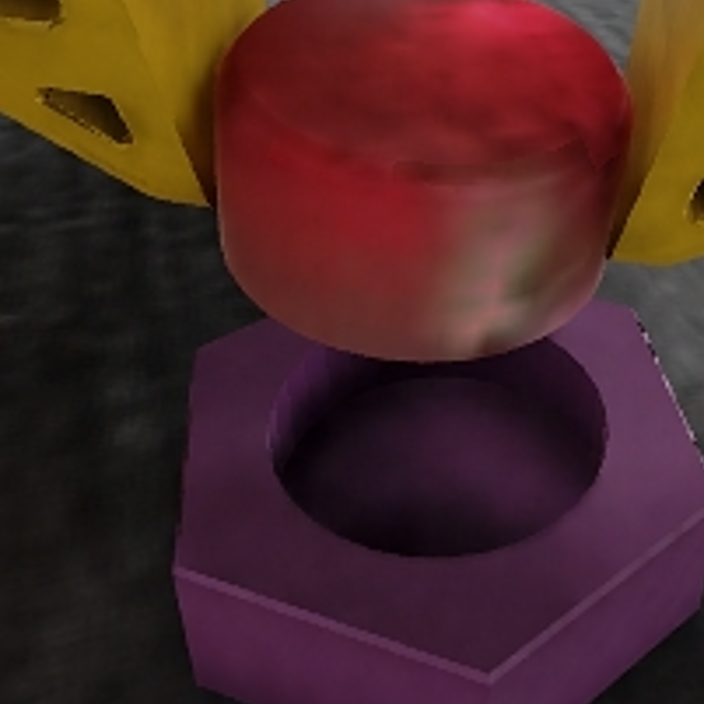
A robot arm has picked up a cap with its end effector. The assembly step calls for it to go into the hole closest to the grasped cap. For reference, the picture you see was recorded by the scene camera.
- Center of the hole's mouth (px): (439, 416)
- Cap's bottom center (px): (417, 234)
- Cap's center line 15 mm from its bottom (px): (431, 81)
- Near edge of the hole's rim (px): (441, 558)
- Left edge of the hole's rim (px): (268, 420)
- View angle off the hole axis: 45°
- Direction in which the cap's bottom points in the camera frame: [-0.13, 0.80, 0.58]
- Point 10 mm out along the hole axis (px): (440, 341)
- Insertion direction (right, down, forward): [-0.04, 0.84, 0.54]
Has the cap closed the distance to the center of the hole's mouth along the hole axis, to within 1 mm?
No
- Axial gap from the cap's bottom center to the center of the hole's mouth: 25 mm
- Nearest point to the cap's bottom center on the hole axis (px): (440, 214)
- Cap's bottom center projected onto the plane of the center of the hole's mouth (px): (419, 440)
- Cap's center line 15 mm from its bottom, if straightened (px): (415, 75)
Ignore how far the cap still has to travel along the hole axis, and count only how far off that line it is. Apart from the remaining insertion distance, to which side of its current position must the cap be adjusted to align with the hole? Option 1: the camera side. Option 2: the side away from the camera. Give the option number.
2
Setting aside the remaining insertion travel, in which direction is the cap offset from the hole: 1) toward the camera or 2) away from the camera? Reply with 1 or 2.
1
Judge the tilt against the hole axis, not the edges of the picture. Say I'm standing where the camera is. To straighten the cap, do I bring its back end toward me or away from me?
Away
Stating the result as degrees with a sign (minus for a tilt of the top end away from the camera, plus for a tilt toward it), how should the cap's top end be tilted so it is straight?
-3°
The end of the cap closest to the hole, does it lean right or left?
It leans left.
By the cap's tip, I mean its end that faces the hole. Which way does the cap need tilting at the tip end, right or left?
Right
